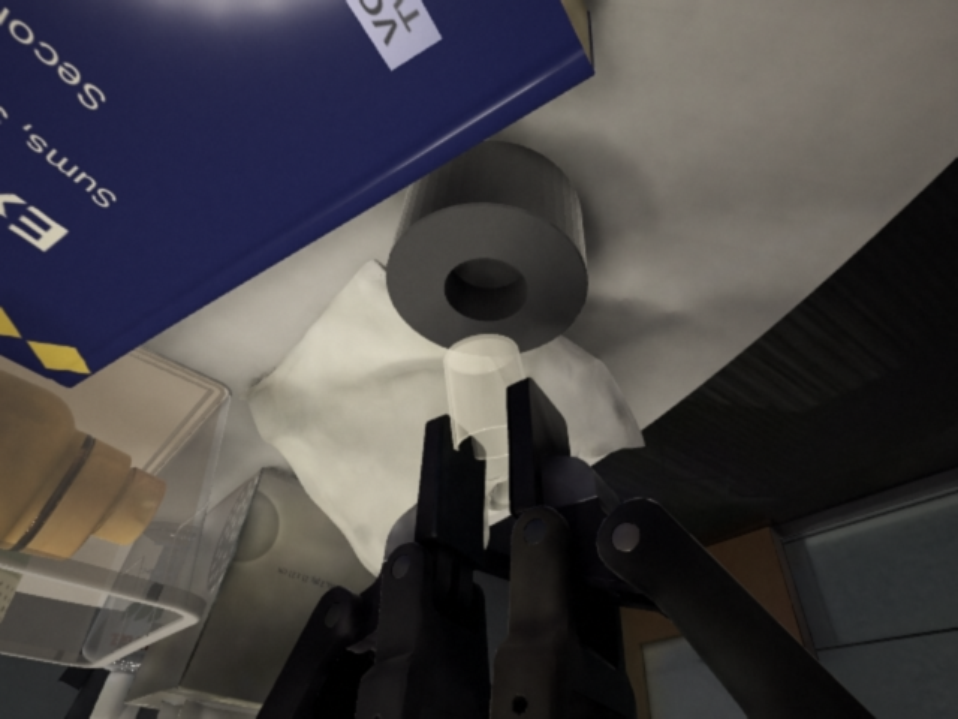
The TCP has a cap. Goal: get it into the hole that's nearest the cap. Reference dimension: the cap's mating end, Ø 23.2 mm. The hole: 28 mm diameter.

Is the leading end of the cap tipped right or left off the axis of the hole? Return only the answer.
Left

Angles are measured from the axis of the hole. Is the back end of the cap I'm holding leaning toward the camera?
No.

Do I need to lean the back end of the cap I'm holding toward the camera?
Yes.
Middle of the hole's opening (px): (485, 291)
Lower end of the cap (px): (480, 353)
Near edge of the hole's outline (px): (488, 258)
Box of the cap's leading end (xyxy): [443, 332, 517, 372]
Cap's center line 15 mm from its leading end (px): (488, 398)
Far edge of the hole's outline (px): (483, 321)
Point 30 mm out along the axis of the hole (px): (480, 360)
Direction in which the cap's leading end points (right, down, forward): [-0.15, -0.85, 0.50]
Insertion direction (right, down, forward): [0.06, -0.76, 0.65]
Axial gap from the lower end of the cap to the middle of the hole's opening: 27.2 mm
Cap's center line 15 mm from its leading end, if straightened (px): (477, 393)
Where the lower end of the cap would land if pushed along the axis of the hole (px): (485, 292)
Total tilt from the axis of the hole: 16 degrees
